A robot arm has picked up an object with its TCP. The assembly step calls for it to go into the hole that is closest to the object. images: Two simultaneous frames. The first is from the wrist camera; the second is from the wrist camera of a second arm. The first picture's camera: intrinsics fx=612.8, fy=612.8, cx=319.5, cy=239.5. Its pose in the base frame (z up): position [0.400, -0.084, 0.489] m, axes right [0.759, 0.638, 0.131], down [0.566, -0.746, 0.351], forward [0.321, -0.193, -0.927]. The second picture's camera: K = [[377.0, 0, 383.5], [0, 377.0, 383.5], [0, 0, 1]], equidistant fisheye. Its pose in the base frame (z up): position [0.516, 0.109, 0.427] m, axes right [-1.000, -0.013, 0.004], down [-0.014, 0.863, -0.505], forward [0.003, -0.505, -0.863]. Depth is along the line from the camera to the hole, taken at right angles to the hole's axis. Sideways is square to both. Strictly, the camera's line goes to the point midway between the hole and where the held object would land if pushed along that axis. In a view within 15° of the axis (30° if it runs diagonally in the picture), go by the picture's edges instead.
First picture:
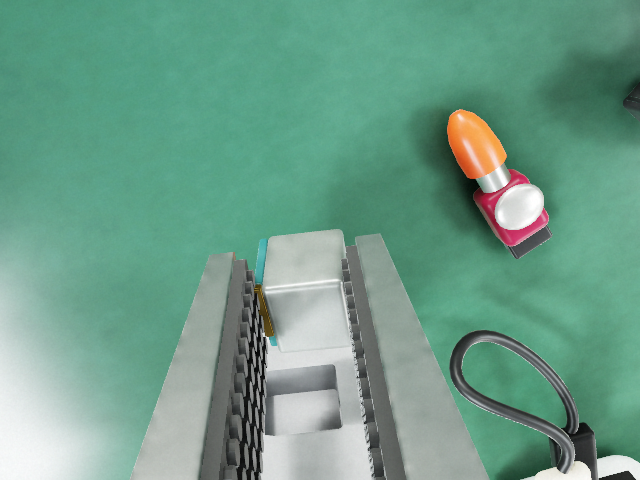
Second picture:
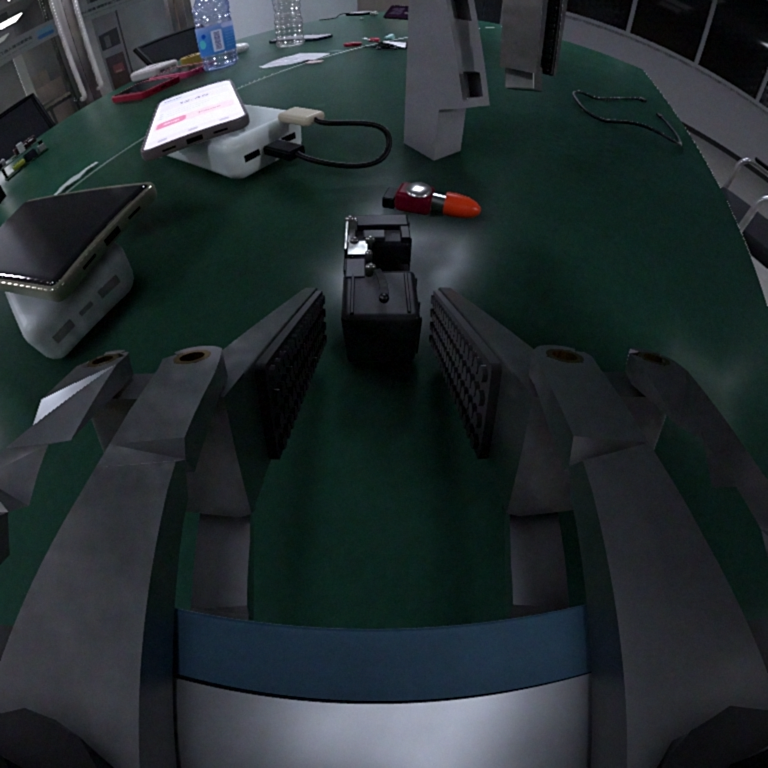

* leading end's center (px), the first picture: (313, 323)
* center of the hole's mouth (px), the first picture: (299, 398)
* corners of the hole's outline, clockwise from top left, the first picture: (259, 371), (334, 363), (343, 428), (259, 437)
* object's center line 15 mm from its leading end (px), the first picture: (300, 266)
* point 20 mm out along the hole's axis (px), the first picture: (291, 343)
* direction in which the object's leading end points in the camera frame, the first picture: [0.15, 0.78, 0.60]
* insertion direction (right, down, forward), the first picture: [0.06, 0.76, 0.65]
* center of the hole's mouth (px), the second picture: (473, 84)
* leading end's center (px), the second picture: (510, 76)
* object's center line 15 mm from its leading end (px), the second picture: (534, 78)
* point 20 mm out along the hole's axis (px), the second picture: (500, 83)
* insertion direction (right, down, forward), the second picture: [-0.68, -0.41, 0.61]
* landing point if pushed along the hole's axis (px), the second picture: (468, 79)
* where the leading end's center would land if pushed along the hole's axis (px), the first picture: (322, 409)
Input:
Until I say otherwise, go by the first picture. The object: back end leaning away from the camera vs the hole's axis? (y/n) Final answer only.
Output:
yes
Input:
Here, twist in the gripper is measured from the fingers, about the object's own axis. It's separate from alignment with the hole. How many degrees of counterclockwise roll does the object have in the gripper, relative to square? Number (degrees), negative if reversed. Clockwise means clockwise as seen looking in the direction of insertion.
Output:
-5
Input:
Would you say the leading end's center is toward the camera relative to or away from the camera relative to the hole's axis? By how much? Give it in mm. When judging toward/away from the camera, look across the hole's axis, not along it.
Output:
toward, 4 mm
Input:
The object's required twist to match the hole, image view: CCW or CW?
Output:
CCW
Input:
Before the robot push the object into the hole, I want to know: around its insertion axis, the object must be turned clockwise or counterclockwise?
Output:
Counterclockwise
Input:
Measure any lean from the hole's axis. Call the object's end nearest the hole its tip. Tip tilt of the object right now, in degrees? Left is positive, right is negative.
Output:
-5°
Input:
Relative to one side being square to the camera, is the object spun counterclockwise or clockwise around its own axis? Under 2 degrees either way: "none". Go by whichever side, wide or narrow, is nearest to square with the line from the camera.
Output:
clockwise
